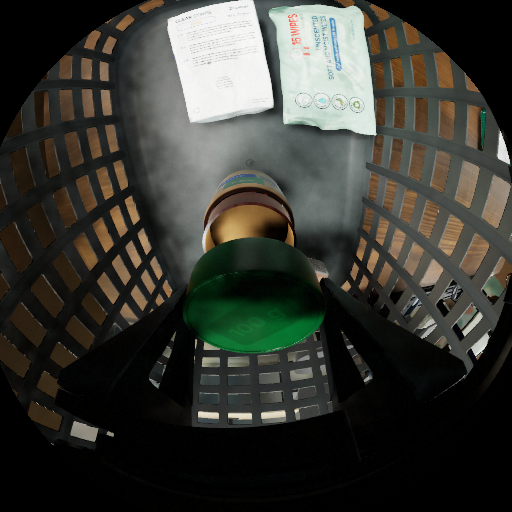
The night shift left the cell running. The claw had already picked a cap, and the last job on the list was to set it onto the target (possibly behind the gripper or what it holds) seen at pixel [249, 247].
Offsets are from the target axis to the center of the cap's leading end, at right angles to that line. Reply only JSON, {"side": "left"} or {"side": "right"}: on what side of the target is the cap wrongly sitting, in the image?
{"side": "right"}

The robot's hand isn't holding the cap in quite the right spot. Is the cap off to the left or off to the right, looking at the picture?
It's off to the right.

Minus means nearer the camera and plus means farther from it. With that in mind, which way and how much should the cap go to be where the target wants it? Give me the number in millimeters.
-8.5 mm
